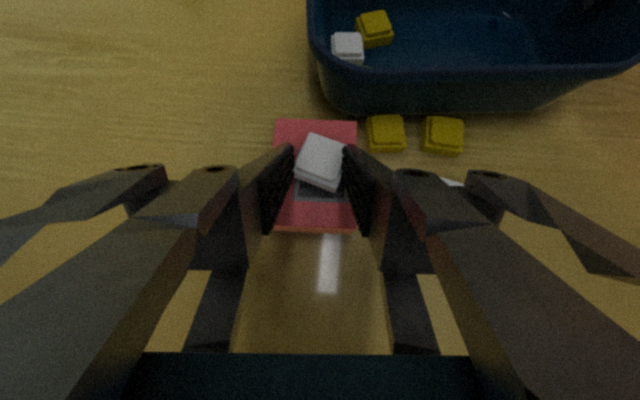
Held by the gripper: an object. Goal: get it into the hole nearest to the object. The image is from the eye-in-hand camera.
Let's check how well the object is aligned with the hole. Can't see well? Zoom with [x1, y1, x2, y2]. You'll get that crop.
[250, 90, 370, 210]
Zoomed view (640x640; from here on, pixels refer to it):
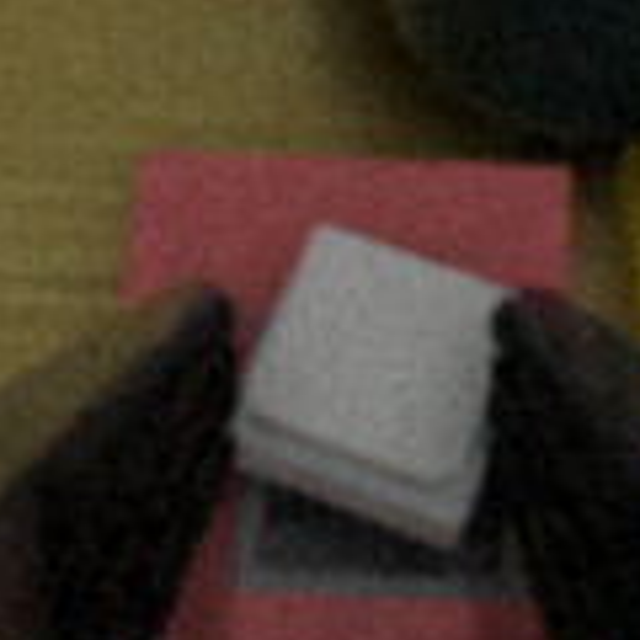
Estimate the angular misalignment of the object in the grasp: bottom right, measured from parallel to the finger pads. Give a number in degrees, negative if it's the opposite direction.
+0.5
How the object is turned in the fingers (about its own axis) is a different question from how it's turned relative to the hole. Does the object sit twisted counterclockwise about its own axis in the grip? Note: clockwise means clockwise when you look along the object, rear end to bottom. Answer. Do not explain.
no
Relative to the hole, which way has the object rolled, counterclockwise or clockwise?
clockwise
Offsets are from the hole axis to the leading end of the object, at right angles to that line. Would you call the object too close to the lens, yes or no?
No
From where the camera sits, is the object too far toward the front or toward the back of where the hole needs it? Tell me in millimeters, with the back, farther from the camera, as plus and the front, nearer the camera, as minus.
+6 mm
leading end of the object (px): (384, 402)
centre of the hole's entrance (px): (388, 454)
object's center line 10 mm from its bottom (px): (385, 366)
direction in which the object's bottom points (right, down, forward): [0.00, 0.27, 0.96]
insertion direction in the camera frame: [0.01, 0.27, 0.96]
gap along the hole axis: 2 mm
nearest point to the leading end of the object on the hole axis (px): (388, 449)
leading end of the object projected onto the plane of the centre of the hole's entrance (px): (384, 408)
